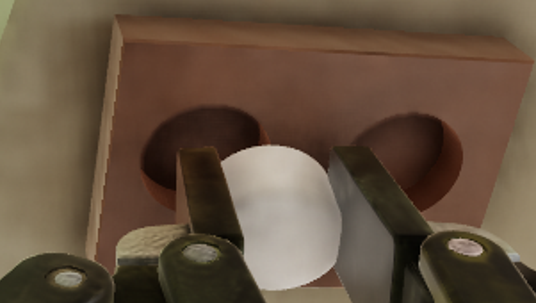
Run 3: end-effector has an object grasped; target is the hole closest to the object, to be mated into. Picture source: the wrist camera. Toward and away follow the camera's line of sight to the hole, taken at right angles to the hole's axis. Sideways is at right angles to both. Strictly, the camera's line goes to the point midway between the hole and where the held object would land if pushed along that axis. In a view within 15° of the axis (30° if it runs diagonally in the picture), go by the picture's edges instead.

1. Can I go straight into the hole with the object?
Not yet. Tilt the object's rear end 8° to the right, pivoting on its leading end. Shift the object 7.6 mm to the left and 8.2 mm nearer to the camera. Then guide it straight in.
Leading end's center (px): (266, 196)
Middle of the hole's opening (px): (206, 161)
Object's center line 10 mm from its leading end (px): (275, 229)
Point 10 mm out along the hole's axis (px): (218, 189)
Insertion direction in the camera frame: [-0.13, -0.39, 0.91]
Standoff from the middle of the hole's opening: 7.3 mm
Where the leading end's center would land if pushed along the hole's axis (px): (256, 176)
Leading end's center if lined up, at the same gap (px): (214, 181)
